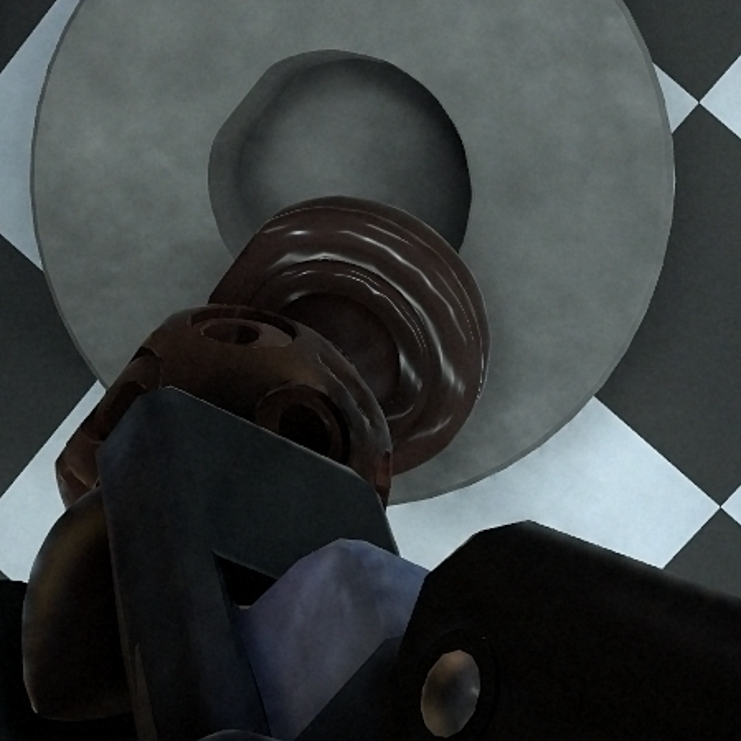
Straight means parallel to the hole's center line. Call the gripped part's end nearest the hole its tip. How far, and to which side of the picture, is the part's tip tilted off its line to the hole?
2.0° to the right

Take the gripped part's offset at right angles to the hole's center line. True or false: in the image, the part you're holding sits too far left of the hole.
False

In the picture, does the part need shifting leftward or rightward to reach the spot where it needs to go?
It needs shifting leftward.

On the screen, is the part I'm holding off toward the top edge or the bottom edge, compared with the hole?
bottom

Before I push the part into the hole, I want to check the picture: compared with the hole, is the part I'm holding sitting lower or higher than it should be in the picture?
lower

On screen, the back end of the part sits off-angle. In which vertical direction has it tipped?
Down

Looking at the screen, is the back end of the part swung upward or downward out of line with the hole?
downward

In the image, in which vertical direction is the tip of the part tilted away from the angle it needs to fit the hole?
Up
